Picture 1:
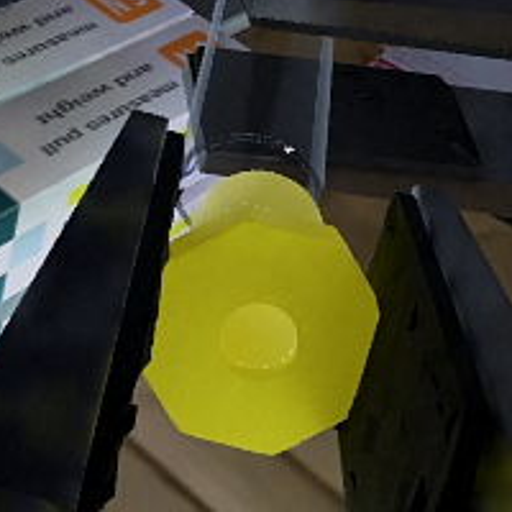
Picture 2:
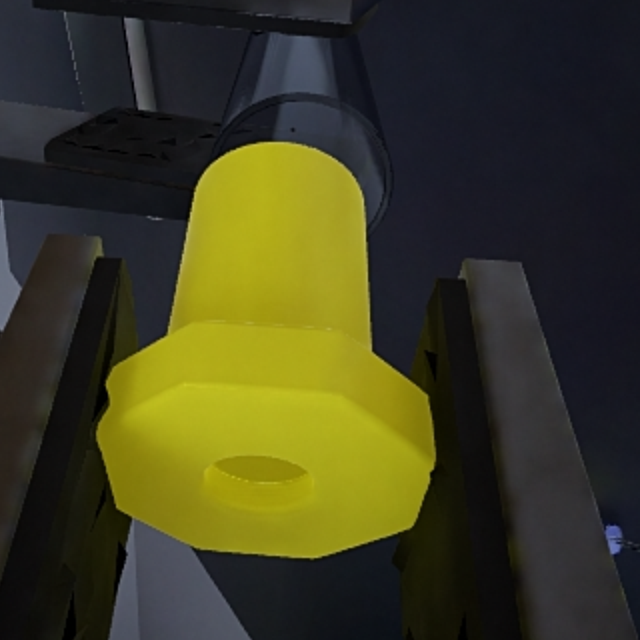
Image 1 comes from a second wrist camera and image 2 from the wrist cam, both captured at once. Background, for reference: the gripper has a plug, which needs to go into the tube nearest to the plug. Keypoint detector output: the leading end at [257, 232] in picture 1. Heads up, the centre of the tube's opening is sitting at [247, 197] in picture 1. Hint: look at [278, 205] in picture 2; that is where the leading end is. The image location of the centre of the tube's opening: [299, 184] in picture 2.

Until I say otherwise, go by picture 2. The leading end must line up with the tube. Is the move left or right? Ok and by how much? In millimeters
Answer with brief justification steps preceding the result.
Leading end at [278, 205], tube at [299, 184]
Gap along the axis ≈ 5.8 mm
Pushed straight in, it lands at [280, 182]
Its miss has a component of 18.7 px left
Scale that way ≈ 9.93 px/mm
Offset = 18.7 / 9.93 = 1.9 mm
So: Right, 1.9 mm
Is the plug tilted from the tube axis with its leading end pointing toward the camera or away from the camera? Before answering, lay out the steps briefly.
Leading end at [278, 205]
20 mm back along its center line: [265, 383]
If it were straight, that would be at [269, 314]
The difference has a component of 79.0 px away from the camera
At about 11.34 px/mm, that's 79.0 / 11.34 = 7.0 mm
Its rear end leans asin(7.0 / 20) = 20° that way, so its leading end points toward the camera
So: Toward
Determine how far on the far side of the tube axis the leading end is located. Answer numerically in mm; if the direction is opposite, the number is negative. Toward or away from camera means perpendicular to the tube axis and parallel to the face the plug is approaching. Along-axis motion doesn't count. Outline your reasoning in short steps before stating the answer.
Picture 2: leading end at [278, 205], tube at [299, 184]
Picture 1: leading end at [257, 232], tube at [247, 197]
Let g be the gap along the axis, d the offset away from picture 2's camera, and s the offset to the right in picture 2
s ≈ -1.9 mm
In picture 2 it looks 2.0 mm out along the axis: 0.37 g + 0.93 d + 0.03 s = 2.0
In picture 1 it looks 4.0 mm out along the axis: 0.64 g - 0.76 d - 0.1 s = 4.0
Solving: g = 5.8 mm, d = -0.1 mm
So: -0.1
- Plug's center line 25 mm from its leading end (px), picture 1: [258, 325]
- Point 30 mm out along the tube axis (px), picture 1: [218, 383]
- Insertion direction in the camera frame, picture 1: [0.08, -0.51, 0.85]
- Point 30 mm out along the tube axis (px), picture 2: [294, 348]
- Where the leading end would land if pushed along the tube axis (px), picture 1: [261, 201]
